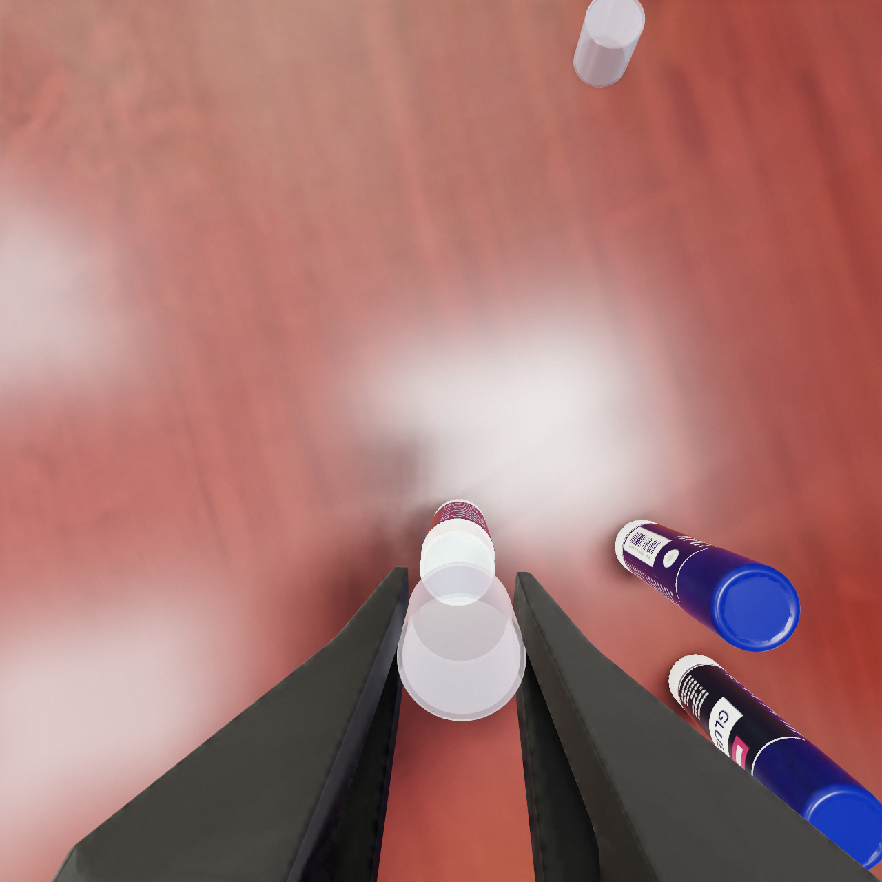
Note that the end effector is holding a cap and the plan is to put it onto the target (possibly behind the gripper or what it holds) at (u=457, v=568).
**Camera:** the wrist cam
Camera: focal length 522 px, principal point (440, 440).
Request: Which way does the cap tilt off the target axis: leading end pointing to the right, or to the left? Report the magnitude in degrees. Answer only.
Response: 1 degree left
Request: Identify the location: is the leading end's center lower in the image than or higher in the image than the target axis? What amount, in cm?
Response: 0.39 cm lower
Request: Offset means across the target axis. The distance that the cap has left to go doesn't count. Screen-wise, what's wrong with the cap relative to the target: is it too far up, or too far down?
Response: It's too far down on the screen.
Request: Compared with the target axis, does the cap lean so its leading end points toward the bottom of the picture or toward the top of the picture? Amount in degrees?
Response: 2 degrees up
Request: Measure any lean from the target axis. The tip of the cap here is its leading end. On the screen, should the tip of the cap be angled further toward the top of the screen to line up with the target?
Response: No
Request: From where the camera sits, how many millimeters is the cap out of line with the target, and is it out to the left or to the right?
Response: 0.9 mm, to the right
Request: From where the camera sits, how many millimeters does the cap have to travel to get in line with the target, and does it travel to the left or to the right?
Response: 0.9 mm, to the left
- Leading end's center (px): (459, 613)
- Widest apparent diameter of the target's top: 76 px
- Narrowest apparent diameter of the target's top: 74 px
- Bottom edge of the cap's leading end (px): (459, 665)
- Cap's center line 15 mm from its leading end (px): (460, 638)
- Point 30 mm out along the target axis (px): (456, 597)
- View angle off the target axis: 13 degrees
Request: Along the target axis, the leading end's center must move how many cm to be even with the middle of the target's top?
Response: Can't tell exactly from nearly end-on: about 2.50 to 4.20 cm. A look from the side would settle it.
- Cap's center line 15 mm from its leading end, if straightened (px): (459, 635)
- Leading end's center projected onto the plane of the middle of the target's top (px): (460, 581)
